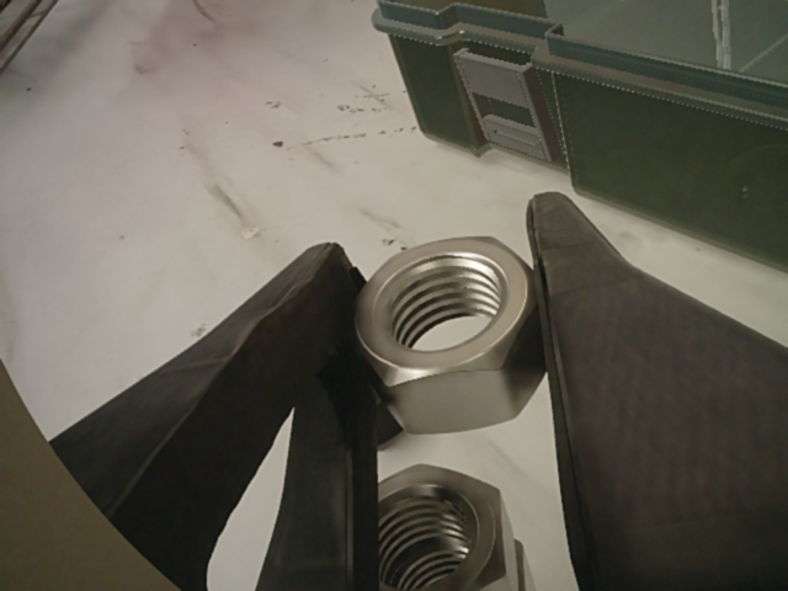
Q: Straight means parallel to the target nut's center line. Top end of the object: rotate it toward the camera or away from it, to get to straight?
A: Away
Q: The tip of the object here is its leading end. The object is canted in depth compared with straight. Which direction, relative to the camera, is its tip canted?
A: Away from the camera
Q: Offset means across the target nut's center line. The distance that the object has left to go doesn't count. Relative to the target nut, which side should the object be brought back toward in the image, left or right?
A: Left
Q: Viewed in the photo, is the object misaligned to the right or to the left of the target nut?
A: Right
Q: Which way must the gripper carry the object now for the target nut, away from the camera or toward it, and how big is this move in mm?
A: Toward the camera, 10.6 mm.
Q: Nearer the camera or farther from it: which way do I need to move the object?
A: Nearer the camera.
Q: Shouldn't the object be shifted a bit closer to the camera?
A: Yes
